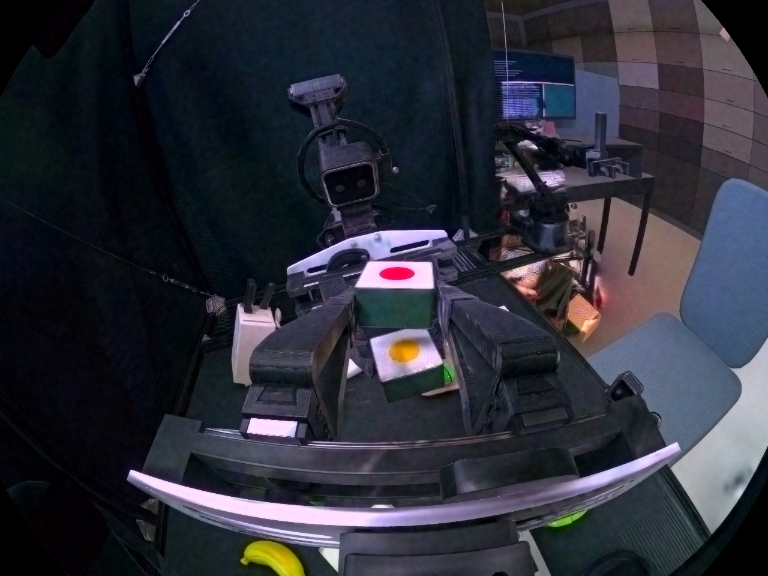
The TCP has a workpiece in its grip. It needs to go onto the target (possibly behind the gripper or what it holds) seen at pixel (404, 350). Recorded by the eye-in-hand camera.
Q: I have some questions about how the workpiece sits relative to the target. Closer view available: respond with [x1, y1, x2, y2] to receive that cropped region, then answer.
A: [310, 250, 470, 410]
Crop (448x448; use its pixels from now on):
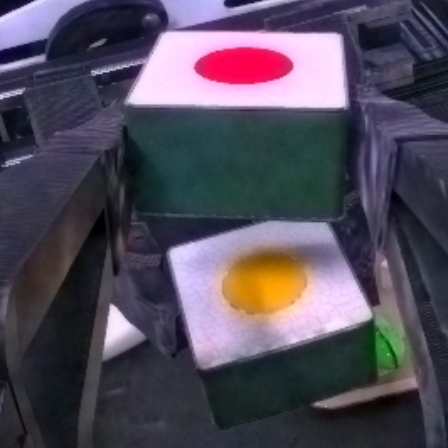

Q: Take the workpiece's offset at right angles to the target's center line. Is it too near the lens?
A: No

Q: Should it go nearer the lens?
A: Yes

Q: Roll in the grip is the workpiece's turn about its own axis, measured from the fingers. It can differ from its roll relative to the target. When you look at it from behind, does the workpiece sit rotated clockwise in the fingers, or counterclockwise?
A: clockwise

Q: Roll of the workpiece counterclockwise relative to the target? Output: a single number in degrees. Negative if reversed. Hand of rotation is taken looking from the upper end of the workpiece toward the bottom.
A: -18

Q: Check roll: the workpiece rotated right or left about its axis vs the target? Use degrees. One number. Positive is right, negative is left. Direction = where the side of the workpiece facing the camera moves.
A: -18

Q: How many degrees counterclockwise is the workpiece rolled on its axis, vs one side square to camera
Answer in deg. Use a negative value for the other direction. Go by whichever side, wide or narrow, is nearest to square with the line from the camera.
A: -5

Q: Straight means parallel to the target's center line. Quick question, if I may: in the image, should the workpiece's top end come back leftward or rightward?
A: It should come back 9° leftward.

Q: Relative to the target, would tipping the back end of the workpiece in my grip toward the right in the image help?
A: No

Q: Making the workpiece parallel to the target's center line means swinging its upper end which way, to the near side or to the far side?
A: near side
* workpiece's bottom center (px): (245, 169)
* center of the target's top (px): (264, 281)
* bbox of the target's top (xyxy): [162, 202, 380, 373]
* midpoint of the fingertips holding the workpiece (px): (240, 108)
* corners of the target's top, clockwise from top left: (162, 245), (321, 202), (380, 319), (195, 373)
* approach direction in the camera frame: [0.17, 0.82, 0.55]
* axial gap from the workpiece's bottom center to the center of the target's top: 28 mm
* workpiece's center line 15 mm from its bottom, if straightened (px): (233, 106)
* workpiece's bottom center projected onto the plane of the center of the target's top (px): (263, 268)
